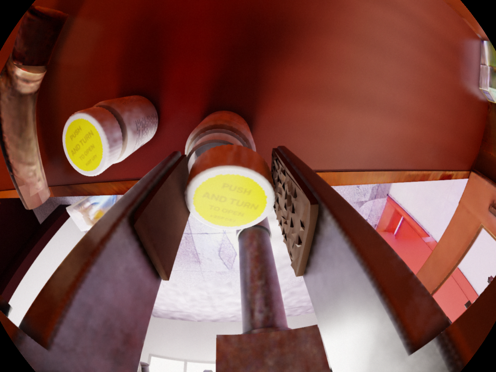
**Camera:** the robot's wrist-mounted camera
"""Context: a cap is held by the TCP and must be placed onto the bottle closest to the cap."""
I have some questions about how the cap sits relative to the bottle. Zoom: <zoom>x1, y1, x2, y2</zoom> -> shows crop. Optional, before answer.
<zoom>170, 100, 310, 240</zoom>
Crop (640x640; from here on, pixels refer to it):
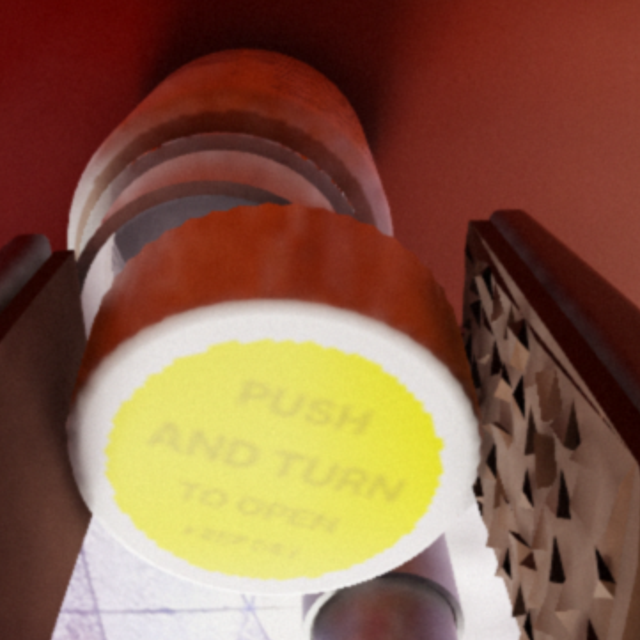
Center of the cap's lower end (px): [275, 369]
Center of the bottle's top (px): [212, 326]
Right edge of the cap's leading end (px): [456, 386]
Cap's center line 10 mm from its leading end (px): [274, 436]
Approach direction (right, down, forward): [-0.06, -0.48, 0.88]
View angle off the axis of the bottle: 25 degrees
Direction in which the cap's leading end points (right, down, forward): [-0.06, -0.64, 0.76]
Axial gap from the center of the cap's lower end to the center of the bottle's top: 4 mm
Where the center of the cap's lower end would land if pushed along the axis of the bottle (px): [276, 352]
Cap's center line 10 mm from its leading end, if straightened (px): [273, 419]
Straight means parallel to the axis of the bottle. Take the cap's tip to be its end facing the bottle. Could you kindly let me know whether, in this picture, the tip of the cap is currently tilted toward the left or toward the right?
The tip is tilted toward the left.
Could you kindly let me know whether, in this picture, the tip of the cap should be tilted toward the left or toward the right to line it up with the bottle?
The tip should be tilted toward the right.
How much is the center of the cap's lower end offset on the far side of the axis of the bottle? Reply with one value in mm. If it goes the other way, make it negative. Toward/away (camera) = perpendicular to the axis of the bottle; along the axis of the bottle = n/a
2
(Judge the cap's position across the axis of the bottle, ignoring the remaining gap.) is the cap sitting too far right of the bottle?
yes
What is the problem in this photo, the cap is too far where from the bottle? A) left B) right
B
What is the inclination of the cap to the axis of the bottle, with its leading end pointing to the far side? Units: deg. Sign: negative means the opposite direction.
-11
